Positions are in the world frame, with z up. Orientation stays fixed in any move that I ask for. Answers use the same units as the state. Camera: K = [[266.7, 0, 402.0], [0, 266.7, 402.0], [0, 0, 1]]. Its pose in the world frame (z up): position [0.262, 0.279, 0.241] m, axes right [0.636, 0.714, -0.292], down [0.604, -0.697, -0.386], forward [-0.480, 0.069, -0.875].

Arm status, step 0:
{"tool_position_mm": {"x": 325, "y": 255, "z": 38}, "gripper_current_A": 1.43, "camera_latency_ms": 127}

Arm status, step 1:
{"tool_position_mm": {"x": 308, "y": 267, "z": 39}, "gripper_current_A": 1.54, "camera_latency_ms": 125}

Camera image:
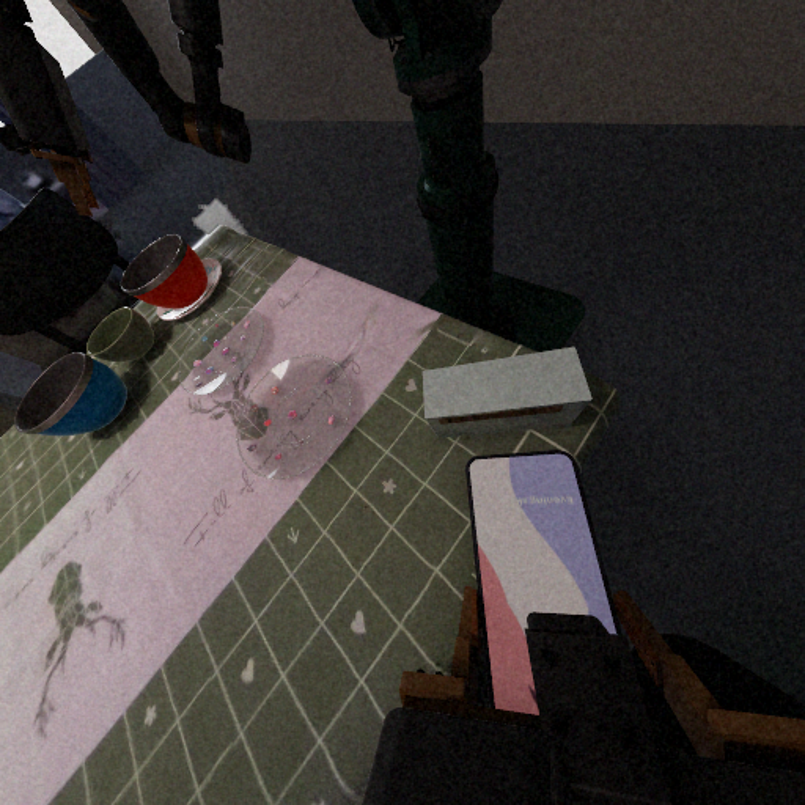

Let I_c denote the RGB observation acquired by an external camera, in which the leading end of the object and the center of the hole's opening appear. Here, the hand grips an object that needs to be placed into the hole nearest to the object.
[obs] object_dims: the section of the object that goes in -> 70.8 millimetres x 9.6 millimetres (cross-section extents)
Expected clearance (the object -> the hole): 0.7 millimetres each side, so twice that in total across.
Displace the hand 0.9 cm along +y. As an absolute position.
{"x": 308, "y": 276, "z": 39}

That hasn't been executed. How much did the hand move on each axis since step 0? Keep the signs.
{"x": -17, "y": 12, "z": 1}
